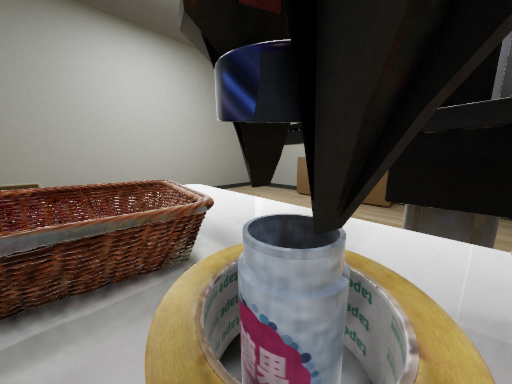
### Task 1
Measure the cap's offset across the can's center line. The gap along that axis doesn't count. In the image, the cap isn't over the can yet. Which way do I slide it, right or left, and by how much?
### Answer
Right, 2.9 mm
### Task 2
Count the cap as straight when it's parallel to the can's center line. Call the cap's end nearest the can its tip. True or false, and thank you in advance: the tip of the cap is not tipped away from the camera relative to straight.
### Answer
False
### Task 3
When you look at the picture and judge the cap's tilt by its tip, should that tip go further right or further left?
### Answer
The tip should go further right.
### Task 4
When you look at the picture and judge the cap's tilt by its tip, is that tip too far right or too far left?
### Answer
The tip is too far left.
